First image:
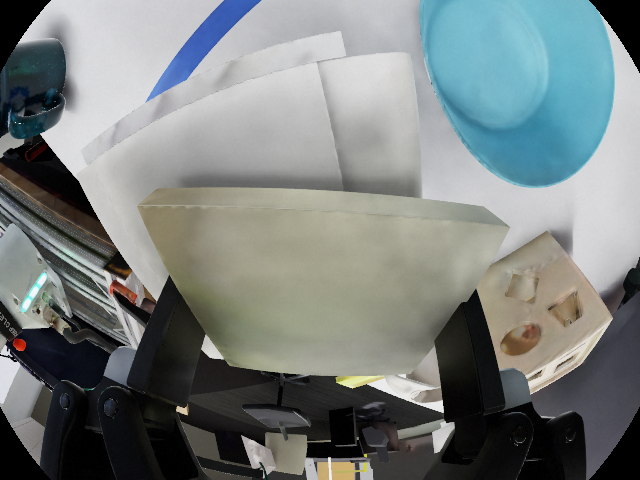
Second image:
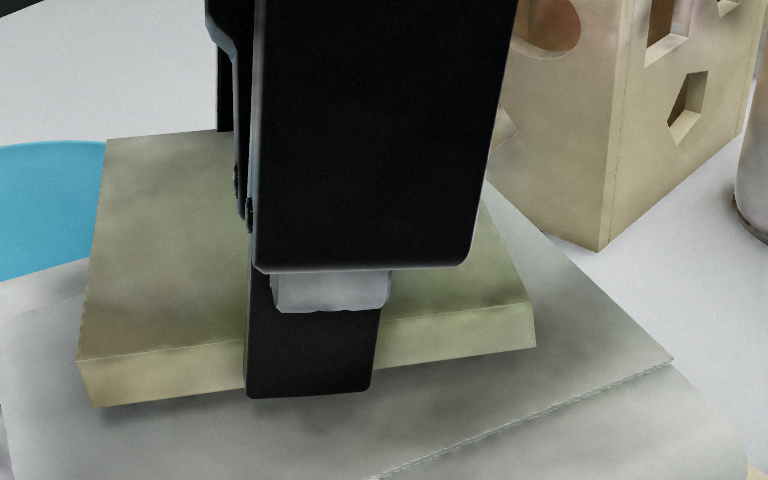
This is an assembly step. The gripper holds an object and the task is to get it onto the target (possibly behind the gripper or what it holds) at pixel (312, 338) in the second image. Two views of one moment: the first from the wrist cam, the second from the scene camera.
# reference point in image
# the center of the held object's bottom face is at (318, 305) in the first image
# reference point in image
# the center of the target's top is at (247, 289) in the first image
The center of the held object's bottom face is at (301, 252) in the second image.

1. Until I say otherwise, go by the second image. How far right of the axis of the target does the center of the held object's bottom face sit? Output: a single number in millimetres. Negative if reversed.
-0.1
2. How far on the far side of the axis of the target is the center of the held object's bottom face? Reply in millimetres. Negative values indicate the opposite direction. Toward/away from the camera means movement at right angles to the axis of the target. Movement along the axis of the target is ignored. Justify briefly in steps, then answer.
The second image: leading end at (301, 252), target at (312, 338)
The first image: leading end at (318, 305), target at (247, 289)
Let g be the gap along the axis, d the offset away from the second image's camera, and s the offset to the right in the second image
s ≈ -0.1 mm
In the second image it looks 18.1 mm out along the axis: 0.76 g + 0.65 d = 18.1
In the first image it looks 22.1 mm across the axis (right is positive): 0.94 d + 0.33 s = 22.1
Solving: g = 3.7 mm, d = 23.5 mm
Answer: 23.5
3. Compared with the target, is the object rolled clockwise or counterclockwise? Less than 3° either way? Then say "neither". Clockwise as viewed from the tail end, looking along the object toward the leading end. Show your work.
Across its leading end, its midline runs from (100, 275) to (488, 230)
Matched to the target, that would run from (104, 302) to (472, 208)
So it's rolled about 13° clockwise
Answer: Clockwise
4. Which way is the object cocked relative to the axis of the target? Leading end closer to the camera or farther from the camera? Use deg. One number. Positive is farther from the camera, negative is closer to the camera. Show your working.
If it were straight, the object would be seen about 54° from end-on
It's seen about 55° from end-on
Its tail end leans 55 - 54 = 1° farther from the camera, so its leading end points closer to the camera
Answer: -1
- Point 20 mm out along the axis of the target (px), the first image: (231, 341)
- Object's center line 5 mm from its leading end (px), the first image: (318, 318)
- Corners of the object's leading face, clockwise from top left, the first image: (156, 187), (488, 196), (404, 355), (233, 349)
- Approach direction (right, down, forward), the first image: [0.04, -0.60, 0.80]
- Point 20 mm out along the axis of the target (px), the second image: (302, 253)
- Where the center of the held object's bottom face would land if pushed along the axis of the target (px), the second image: (302, 266)
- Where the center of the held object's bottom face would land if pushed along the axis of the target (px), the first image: (319, 296)
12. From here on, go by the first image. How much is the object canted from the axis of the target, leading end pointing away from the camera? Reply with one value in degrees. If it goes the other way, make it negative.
-3
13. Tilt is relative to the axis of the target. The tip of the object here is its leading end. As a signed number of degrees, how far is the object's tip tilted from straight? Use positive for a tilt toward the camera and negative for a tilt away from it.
+3°
